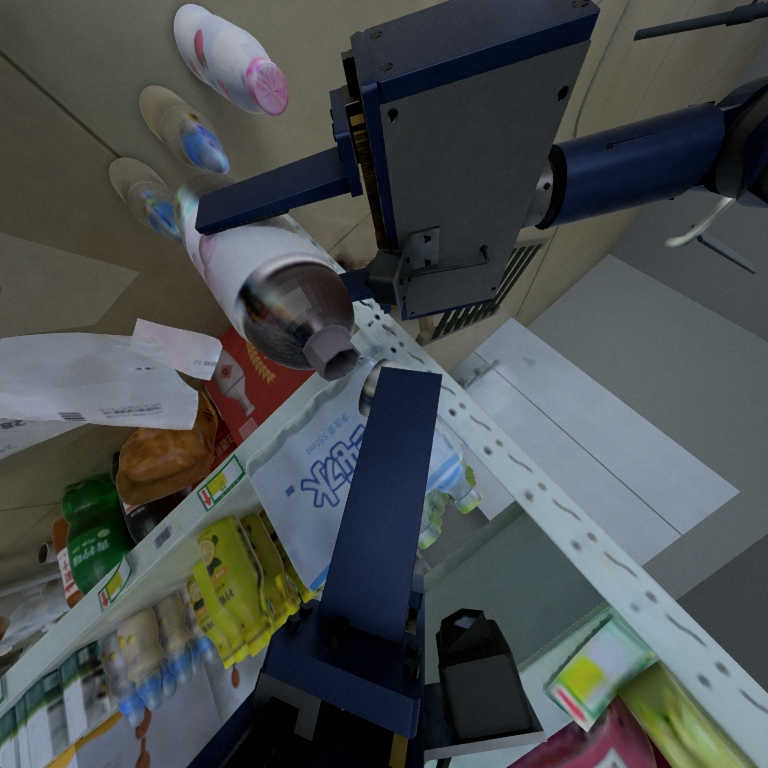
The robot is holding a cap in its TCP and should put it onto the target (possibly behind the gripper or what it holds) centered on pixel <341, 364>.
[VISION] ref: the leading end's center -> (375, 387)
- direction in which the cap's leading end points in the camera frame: [-0.87, -0.37, 0.33]
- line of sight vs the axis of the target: 59 degrees
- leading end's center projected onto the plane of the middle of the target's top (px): (349, 356)
